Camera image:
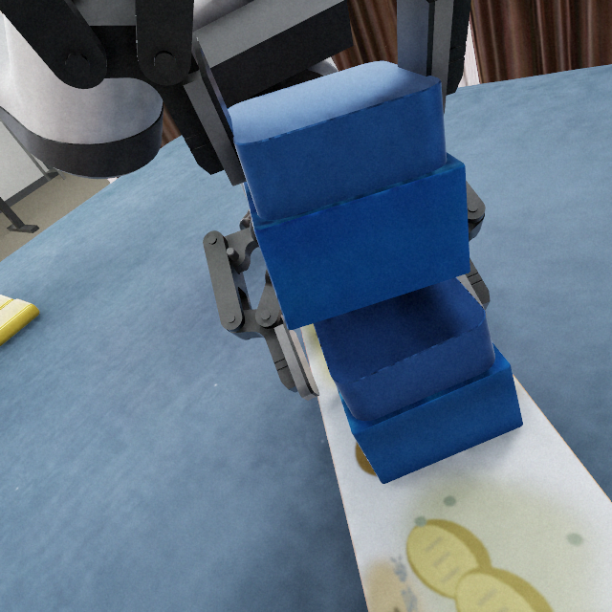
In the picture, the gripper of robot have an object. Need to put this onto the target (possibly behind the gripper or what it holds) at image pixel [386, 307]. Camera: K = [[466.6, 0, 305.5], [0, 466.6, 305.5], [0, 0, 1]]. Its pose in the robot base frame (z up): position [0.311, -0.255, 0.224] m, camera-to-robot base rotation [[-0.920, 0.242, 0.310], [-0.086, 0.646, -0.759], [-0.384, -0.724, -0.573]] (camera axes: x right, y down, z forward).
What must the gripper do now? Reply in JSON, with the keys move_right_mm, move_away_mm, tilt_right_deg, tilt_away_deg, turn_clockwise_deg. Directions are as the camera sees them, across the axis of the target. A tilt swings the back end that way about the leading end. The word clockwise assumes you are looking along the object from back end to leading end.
{"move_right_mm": 4.1, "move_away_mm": -9.5, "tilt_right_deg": -9, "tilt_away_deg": -2, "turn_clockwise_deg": 1}
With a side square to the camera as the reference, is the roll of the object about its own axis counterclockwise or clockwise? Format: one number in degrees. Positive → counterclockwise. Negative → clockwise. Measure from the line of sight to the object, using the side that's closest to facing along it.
10
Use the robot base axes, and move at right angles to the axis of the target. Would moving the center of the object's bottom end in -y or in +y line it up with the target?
+y
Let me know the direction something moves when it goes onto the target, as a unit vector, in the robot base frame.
[0.00, 0.00, -1.00]
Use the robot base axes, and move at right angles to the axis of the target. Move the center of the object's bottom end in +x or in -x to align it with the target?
-x
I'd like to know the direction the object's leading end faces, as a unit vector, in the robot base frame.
[0.14, 0.06, -0.99]
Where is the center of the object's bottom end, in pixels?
(354, 257)
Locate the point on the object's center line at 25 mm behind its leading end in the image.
(341, 197)
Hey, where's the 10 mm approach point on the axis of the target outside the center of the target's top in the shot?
(378, 288)
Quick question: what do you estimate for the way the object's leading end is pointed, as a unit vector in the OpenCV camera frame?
[0.24, 0.79, 0.57]
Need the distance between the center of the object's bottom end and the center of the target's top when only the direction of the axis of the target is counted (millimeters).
21.2
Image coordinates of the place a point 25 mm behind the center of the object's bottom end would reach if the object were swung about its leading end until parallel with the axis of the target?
(331, 202)
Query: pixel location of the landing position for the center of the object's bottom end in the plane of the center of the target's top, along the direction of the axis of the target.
(371, 298)
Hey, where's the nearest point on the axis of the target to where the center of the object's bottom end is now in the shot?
(369, 266)
